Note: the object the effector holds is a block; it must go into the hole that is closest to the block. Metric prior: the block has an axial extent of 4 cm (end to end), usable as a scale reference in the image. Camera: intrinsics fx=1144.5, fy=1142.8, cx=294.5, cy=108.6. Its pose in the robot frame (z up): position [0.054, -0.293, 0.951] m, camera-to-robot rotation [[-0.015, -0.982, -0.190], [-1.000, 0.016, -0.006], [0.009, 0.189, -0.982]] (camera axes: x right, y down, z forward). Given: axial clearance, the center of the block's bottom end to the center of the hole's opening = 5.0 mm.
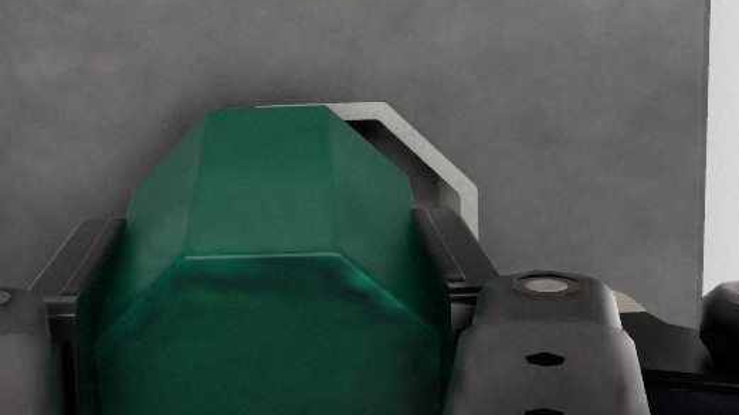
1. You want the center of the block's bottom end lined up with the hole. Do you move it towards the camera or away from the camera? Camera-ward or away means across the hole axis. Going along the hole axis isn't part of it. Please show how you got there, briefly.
Leading end at (273, 231), hole at (325, 254)
Gap along the axis ≈ 5.0 mm
Pushed straight in, it lands at (274, 220)
Its miss has a component of 36.3 px towards the camera
Scale that way ≈ 6.77 px/mm
Offset = 36.3 / 6.77 = 5.4 mm
Answer: away
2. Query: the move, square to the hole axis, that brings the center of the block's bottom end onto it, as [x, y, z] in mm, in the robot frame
[-5.2, -7.1, 0.0]
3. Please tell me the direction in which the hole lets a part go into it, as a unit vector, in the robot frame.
[0.00, 0.00, -1.00]
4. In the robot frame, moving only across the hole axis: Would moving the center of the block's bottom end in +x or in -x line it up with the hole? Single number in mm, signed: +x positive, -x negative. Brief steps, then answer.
Move right ≈ 7.0 mm, along [0.03, -1.00, 0.00]
Move away from the camera ≈ 5.4 mm, along [-1.00, -0.03, 0.00]
x: 7.0 × 0.03 + 5.4 × -1.0 = -5.2 mm
Answer: -5.2
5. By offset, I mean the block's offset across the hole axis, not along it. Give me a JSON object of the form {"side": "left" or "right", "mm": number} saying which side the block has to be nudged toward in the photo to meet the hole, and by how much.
{"side": "right", "mm": 7.0}
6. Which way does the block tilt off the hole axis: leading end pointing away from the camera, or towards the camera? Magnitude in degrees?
11° towards
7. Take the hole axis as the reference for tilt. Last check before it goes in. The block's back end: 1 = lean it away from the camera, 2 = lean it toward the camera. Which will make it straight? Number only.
2
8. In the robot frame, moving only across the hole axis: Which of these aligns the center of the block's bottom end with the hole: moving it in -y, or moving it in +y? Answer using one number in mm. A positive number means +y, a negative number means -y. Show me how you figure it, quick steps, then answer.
Move right ≈ 7.0 mm, along [0.03, -1.00, 0.00]
Move away from the camera ≈ 5.4 mm, along [-1.00, -0.03, 0.00]
y: 7.0 × -1.0 + 5.4 × -0.03 = -7.2 mm
Answer: -7.2
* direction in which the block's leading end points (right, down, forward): [0.00, -0.38, 0.93]
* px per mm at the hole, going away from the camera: 6.7
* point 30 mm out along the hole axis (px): (334, 335)
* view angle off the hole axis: 18°
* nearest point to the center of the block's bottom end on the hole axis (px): (326, 266)
